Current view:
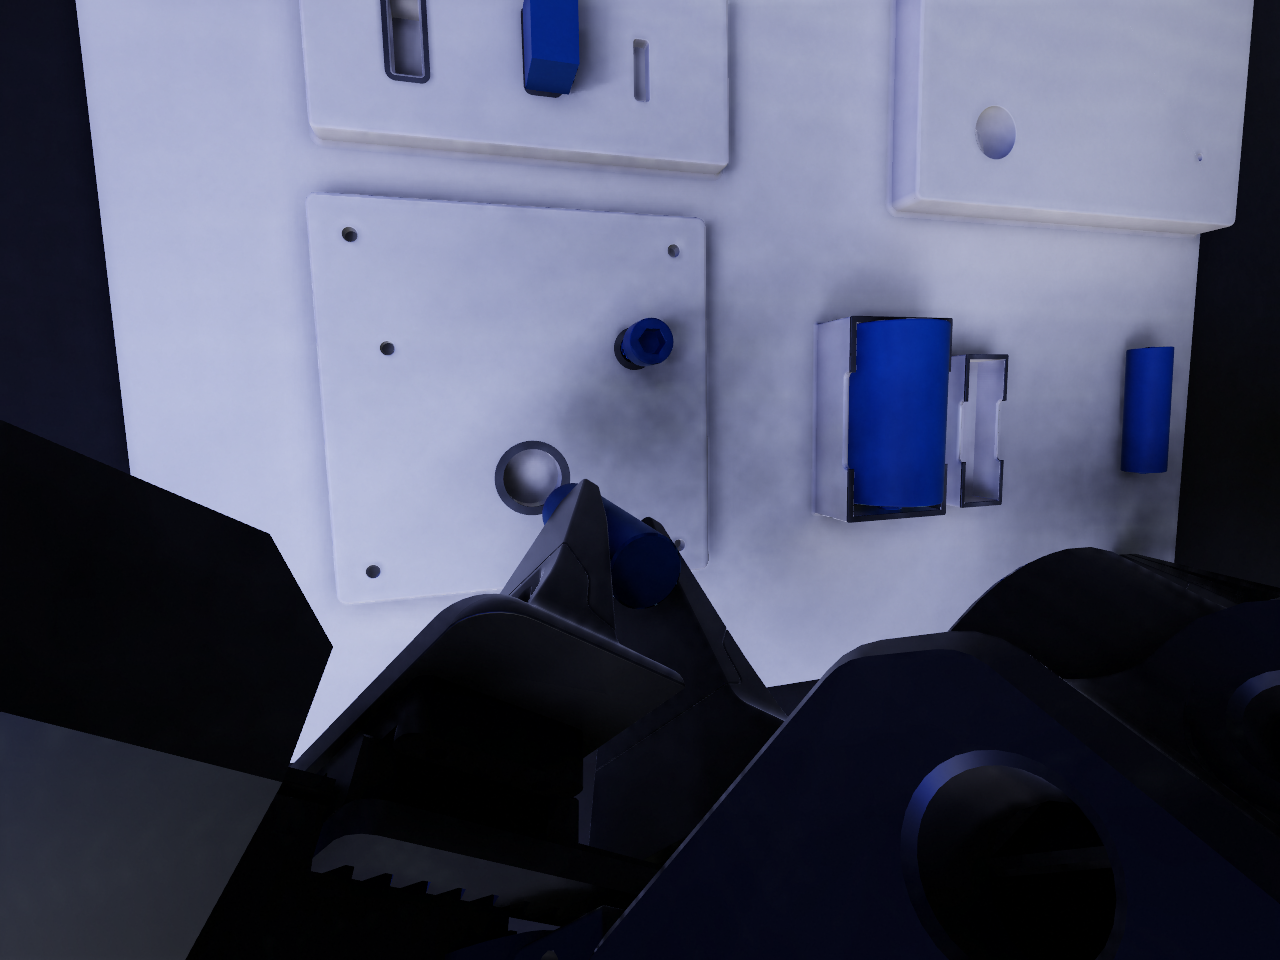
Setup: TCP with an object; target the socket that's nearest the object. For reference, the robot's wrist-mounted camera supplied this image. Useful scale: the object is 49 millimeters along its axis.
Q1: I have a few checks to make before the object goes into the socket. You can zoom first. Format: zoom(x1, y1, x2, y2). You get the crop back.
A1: zoom(460, 410, 680, 630)
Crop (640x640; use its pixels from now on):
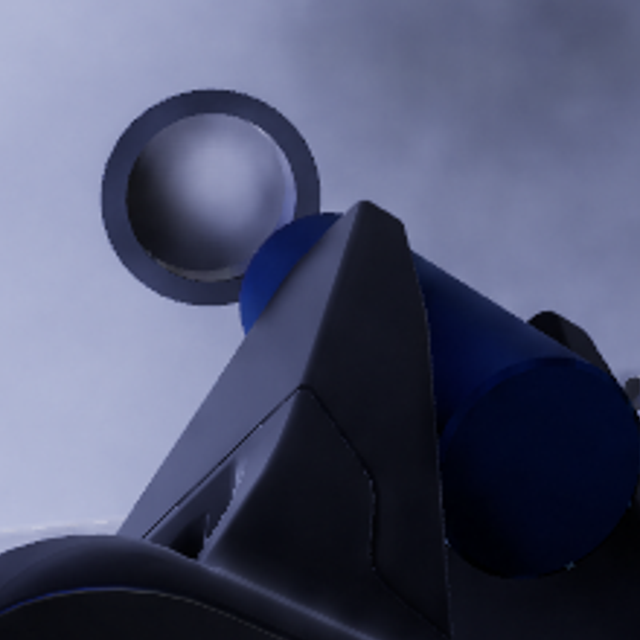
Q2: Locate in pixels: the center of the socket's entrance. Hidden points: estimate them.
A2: (212, 198)
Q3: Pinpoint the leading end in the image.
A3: (322, 296)
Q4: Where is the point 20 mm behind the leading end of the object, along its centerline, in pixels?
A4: (396, 355)
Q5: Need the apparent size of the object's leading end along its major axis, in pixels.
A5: 174
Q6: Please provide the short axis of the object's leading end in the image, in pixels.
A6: 159
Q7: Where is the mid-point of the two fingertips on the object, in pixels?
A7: (415, 295)
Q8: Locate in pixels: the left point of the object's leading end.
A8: (237, 303)
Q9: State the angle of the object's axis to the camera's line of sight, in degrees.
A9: 23
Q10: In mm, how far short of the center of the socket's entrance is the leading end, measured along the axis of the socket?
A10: Hard to tell when looking along the axis: roughly 14 to 33 mm. A side view would settle it.
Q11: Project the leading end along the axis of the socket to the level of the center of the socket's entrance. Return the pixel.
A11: (290, 268)
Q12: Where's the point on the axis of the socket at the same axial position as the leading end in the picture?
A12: (236, 219)
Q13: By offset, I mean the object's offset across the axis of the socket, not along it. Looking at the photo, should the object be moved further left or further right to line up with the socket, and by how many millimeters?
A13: Further left, 7.8 mm
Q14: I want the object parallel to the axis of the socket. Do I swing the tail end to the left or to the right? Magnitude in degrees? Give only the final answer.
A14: 8° left
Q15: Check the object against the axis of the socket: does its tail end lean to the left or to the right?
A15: Right
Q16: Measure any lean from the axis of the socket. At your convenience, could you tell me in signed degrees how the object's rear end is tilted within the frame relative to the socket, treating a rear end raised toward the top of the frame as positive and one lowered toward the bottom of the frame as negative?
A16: -6°
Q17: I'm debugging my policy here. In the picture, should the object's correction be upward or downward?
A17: Upward
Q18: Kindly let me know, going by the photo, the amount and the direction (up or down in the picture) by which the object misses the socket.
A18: Down, 7.5 mm
